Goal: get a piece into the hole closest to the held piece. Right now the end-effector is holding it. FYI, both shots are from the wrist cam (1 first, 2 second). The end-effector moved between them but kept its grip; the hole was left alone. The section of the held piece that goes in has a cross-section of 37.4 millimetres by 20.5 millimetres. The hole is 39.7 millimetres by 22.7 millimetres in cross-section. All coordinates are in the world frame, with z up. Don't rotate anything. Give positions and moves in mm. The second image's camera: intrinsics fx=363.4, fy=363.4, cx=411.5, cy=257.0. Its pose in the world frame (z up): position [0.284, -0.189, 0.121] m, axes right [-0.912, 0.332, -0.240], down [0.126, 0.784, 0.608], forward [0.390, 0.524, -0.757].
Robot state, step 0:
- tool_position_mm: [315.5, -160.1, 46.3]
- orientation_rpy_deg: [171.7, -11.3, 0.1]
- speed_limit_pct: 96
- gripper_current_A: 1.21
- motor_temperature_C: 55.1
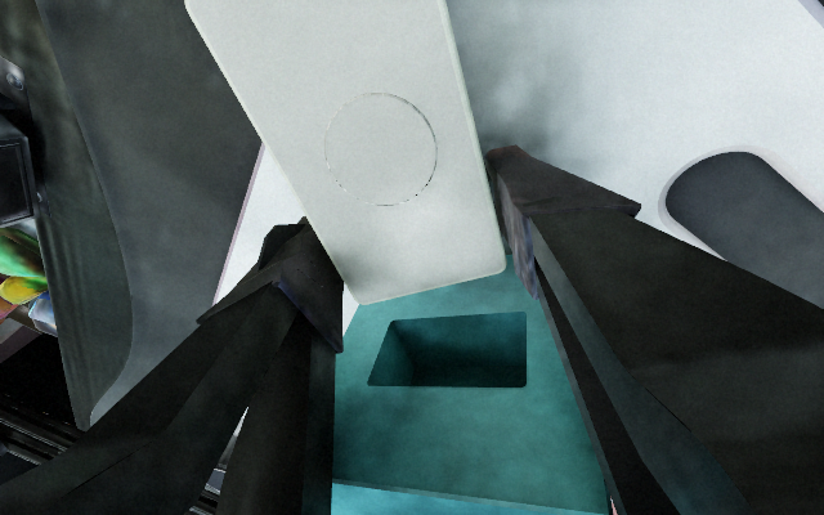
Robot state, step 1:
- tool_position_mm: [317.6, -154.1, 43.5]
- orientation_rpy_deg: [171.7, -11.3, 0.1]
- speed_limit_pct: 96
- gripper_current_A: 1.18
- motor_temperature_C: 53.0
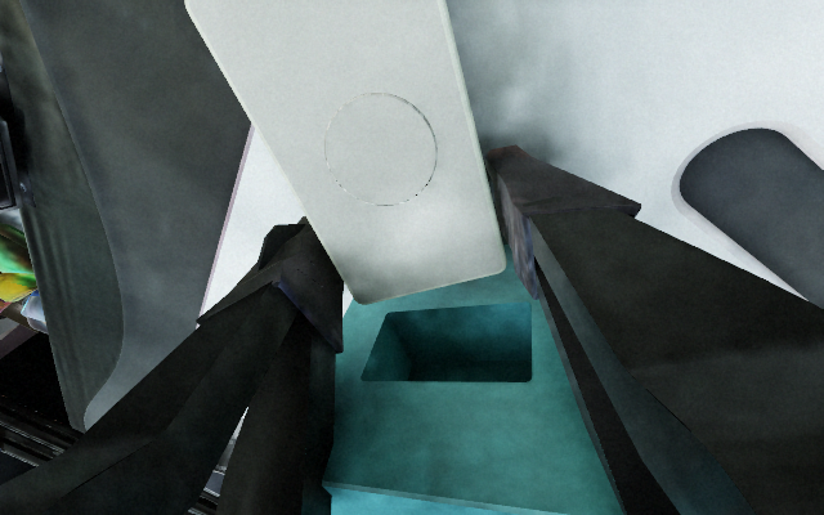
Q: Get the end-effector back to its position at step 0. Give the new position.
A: [315.5, -160.1, 46.3]
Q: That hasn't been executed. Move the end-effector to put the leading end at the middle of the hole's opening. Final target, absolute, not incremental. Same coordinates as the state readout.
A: [315.0, -141.3, 57.0]
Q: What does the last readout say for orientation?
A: [171.7, -11.3, 0.1]
